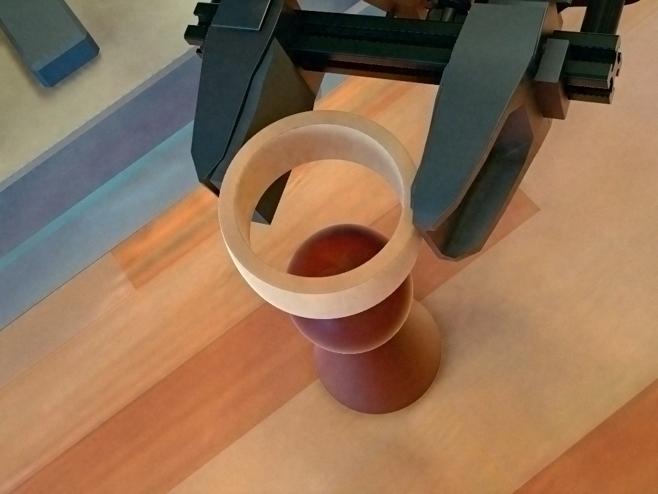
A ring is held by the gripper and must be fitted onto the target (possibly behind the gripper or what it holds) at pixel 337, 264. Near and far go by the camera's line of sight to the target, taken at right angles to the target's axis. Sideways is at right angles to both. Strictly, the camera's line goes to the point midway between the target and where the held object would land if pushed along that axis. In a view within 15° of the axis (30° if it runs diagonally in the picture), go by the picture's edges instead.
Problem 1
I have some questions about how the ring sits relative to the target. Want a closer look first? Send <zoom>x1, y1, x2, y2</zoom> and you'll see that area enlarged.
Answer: <zoom>190, 30, 530, 370</zoom>
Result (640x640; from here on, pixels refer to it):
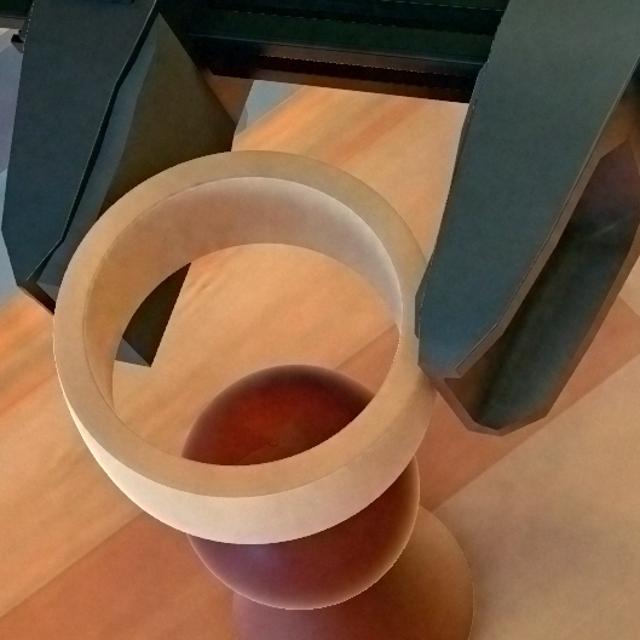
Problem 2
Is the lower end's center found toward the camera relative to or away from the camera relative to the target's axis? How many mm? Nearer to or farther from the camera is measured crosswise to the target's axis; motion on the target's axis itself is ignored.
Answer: away, 4.1 mm
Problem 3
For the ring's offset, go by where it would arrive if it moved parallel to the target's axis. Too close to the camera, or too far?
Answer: Too far.
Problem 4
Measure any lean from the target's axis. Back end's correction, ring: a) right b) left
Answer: b
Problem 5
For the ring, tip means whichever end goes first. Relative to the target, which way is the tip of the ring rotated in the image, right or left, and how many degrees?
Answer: Left, 4 degrees
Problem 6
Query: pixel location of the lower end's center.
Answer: (258, 374)
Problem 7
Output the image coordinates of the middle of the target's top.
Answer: (276, 441)
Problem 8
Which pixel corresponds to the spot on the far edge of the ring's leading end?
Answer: (192, 231)
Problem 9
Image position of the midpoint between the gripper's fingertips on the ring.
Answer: (253, 370)
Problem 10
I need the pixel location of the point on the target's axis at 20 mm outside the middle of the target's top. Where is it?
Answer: (245, 374)
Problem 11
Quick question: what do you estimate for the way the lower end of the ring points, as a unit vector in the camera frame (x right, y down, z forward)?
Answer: [0.11, 0.39, 0.92]
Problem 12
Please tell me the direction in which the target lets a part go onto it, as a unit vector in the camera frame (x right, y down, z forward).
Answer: [0.17, 0.37, 0.91]
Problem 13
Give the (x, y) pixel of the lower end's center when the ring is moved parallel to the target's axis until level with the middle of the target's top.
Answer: (273, 408)
